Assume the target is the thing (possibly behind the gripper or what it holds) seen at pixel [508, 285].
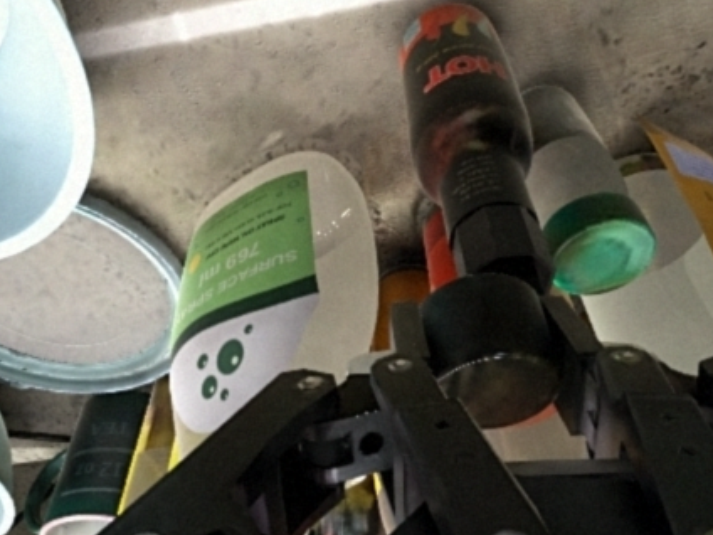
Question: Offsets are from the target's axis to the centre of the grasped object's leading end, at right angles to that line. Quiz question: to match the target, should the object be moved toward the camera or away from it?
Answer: Away from it

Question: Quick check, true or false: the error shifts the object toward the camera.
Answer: True

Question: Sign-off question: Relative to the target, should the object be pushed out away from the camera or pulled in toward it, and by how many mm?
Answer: Out away from the camera, 12.7 mm

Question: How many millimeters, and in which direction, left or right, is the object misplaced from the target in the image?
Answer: 10.9 mm, left

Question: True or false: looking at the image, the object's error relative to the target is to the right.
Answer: False

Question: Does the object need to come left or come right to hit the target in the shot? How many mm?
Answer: Right, 10.9 mm
